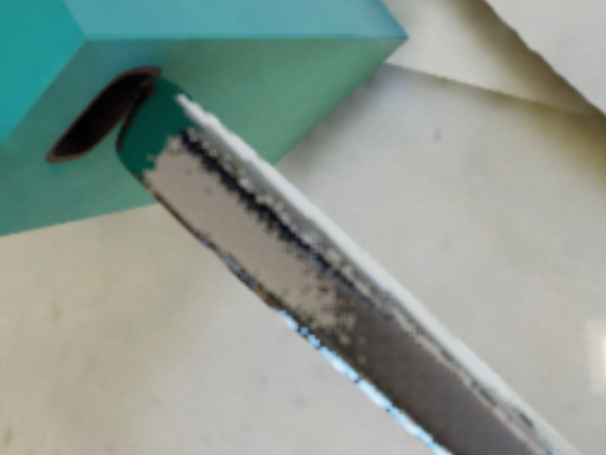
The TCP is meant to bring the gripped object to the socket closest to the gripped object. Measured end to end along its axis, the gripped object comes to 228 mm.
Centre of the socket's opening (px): x=102, y=116
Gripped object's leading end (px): x=133, y=110
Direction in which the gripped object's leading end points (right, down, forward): [-0.67, -0.56, 0.48]
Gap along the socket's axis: 2.0 mm
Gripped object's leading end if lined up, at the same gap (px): x=109, y=126
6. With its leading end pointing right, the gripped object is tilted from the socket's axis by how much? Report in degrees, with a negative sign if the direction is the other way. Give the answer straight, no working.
-11
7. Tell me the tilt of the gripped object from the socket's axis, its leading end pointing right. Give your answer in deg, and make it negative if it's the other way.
-11
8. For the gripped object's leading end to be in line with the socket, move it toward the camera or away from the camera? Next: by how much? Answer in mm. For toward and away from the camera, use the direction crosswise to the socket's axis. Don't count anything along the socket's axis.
0.3 mm away
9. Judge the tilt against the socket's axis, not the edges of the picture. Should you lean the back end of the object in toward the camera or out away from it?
away
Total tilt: 19°
